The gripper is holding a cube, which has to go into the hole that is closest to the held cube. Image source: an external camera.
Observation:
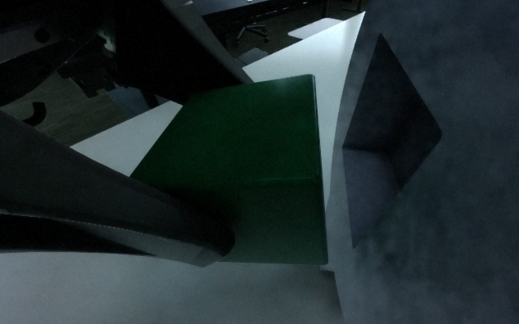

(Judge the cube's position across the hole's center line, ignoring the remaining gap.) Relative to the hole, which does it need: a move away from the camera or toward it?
toward
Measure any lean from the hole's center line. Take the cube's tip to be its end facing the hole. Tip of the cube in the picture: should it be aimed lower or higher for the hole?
lower
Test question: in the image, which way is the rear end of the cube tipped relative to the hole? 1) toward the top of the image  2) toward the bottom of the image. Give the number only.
2
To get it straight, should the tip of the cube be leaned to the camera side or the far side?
Lean it 7° to the far side.
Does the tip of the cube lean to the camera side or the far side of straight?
It leans to the camera side, by 7°.
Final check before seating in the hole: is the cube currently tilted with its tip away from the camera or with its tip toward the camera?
It is tilted with its tip 7° toward the camera.
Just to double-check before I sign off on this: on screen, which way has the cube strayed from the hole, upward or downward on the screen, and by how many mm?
Downward, 10 mm
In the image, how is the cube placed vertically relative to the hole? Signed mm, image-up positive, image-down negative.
-10 mm
